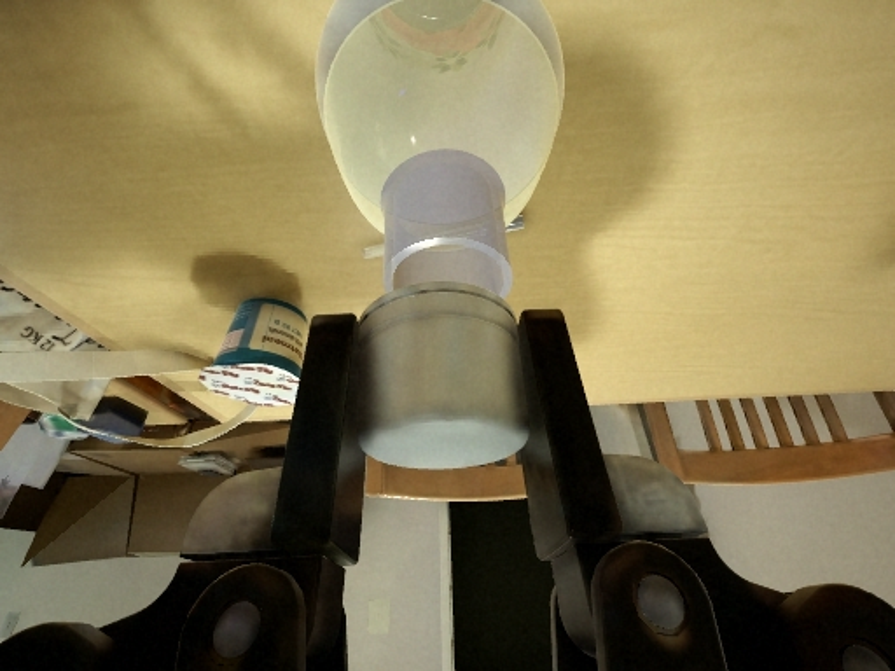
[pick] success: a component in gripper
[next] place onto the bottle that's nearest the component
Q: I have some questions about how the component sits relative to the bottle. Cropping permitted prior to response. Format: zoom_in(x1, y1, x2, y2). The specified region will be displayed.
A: zoom_in(250, 200, 570, 520)
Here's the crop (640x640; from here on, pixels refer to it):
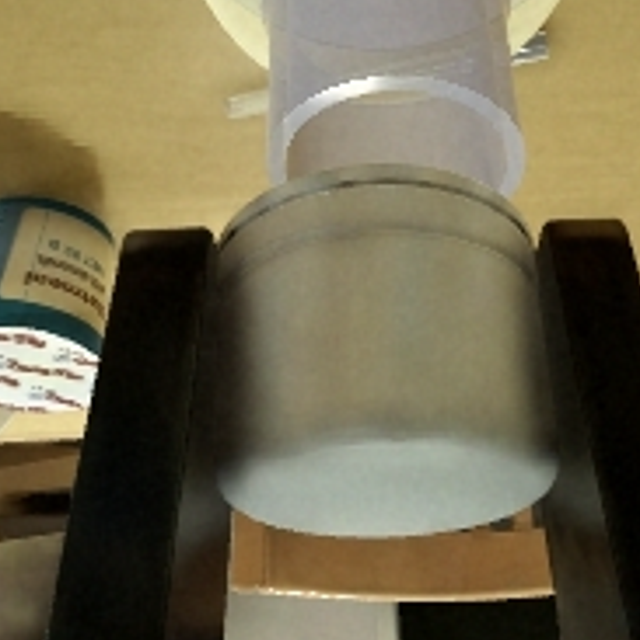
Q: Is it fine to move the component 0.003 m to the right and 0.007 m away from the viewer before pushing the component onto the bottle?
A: Not yet. That move goes the wrong way. Move the component 0.003 m to the right and 0.007 m toward the viewer. Then guide it straight on.
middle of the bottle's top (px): (397, 171)
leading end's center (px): (374, 260)
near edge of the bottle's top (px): (396, 75)
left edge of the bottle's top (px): (267, 175)
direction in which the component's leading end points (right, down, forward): [-0.04, -0.84, 0.53]
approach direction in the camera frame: [-0.03, -0.84, 0.54]
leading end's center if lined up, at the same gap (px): (399, 216)
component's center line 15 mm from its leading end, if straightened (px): (377, 398)
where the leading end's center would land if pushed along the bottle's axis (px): (373, 217)
